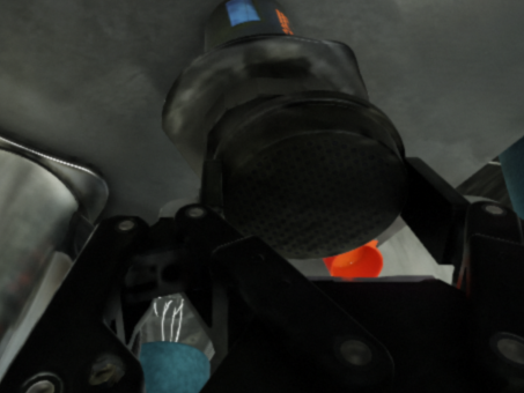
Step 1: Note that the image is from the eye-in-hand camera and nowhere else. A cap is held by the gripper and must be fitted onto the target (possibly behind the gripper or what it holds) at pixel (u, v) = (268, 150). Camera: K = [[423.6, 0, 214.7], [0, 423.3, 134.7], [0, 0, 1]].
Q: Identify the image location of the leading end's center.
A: (305, 169)

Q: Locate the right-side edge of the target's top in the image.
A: (335, 135)

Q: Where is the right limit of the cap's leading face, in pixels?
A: (402, 151)

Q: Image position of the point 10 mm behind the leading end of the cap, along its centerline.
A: (310, 187)

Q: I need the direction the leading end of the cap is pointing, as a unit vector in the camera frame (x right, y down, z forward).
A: [0.00, -0.62, 0.79]

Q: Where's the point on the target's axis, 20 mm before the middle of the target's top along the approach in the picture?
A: (273, 178)

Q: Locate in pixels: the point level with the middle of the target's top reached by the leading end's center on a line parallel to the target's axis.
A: (293, 125)

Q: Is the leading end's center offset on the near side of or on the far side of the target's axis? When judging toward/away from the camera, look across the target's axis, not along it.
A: near side

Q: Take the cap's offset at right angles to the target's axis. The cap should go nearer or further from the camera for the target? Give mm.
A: Further, 11 mm.

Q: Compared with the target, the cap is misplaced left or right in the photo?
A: Right

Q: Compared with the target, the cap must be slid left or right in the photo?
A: Left

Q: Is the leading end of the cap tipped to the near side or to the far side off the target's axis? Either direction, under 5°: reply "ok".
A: ok

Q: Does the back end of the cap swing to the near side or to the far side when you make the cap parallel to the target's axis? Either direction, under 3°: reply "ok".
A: ok
